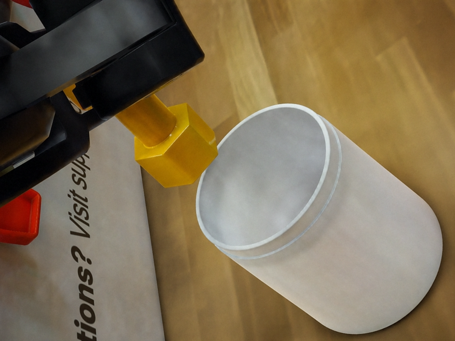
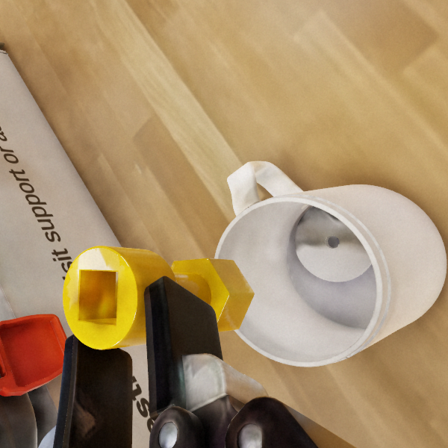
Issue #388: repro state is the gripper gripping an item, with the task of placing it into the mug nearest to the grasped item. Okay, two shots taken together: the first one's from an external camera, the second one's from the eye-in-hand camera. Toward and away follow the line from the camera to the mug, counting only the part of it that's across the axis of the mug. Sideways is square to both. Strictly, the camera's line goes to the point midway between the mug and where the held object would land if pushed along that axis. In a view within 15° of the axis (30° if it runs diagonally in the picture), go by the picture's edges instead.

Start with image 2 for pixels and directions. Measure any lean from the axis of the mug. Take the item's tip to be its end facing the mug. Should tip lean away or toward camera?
toward

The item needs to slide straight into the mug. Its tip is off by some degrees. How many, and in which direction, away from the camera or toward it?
3 degrees, away from the camera.

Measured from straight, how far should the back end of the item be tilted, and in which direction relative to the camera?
3°, away from the camera

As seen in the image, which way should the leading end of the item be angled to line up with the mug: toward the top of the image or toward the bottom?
top

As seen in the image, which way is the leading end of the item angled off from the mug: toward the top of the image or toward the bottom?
bottom

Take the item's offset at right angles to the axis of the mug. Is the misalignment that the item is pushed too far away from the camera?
Yes
